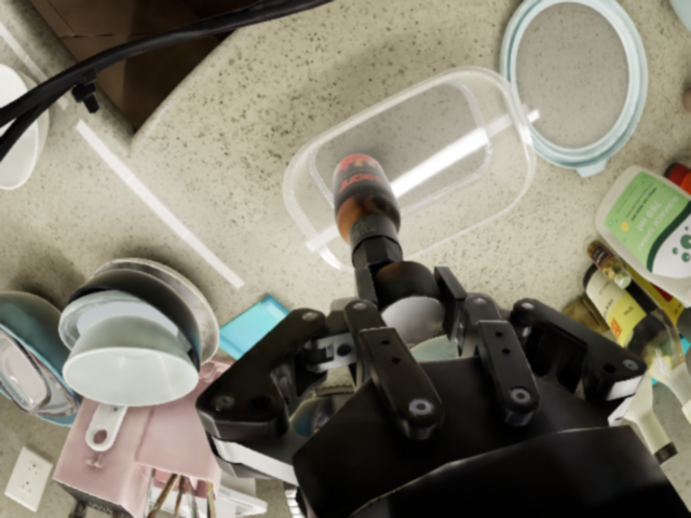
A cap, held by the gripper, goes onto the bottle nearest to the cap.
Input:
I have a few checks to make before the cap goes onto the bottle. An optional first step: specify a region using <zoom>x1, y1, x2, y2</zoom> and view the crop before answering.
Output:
<zoom>340, 190, 510, 360</zoom>
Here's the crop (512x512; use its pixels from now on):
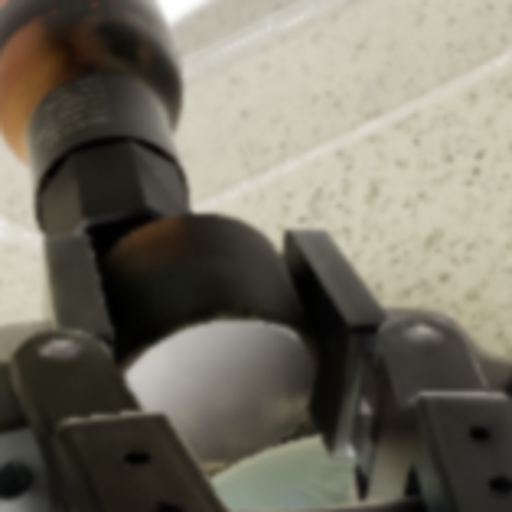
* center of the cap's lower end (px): (187,294)
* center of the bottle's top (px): (128,273)
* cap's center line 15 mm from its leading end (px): (203,355)
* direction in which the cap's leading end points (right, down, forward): [-0.04, -0.56, 0.83]
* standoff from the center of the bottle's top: 9.4 mm
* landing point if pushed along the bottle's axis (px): (177,260)
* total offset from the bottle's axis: 8.9 mm
